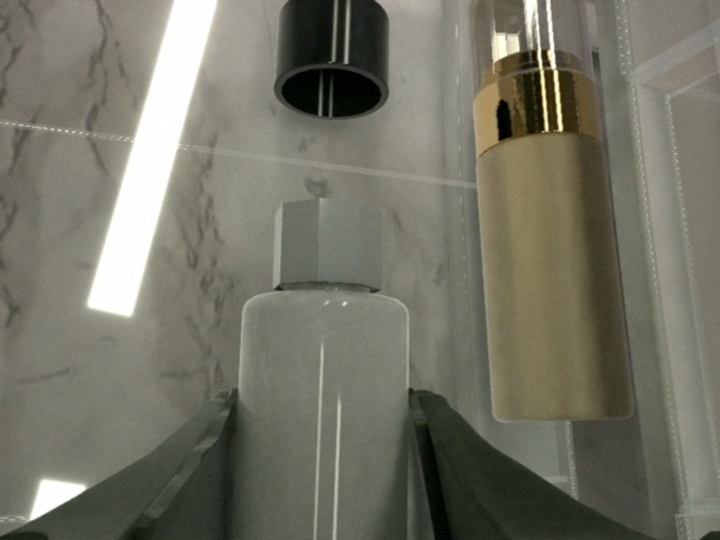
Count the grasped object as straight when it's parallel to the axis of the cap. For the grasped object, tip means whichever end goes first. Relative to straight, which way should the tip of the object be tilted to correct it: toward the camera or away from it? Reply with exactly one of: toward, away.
away
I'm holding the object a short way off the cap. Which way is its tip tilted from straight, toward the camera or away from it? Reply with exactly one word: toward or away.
toward
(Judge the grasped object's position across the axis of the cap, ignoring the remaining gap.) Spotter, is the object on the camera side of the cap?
Yes
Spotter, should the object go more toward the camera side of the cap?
No
